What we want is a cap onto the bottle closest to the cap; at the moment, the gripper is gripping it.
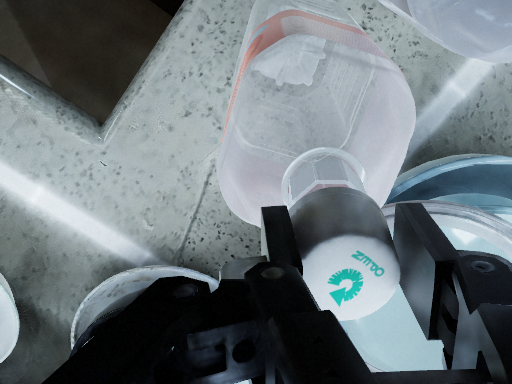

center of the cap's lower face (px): (332, 233)
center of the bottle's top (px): (329, 215)
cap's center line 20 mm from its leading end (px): (343, 272)
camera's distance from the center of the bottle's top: 20.4 cm
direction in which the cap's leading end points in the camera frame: [-0.04, -0.48, 0.87]
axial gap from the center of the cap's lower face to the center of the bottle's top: 20.4 mm
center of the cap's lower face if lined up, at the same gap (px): (336, 245)
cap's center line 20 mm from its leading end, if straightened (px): (340, 268)
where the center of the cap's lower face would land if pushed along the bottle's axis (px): (326, 204)

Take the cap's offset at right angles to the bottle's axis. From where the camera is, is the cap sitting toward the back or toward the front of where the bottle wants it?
front

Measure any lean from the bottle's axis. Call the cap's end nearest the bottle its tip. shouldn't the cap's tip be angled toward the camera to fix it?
no

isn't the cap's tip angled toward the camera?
yes
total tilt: 5°
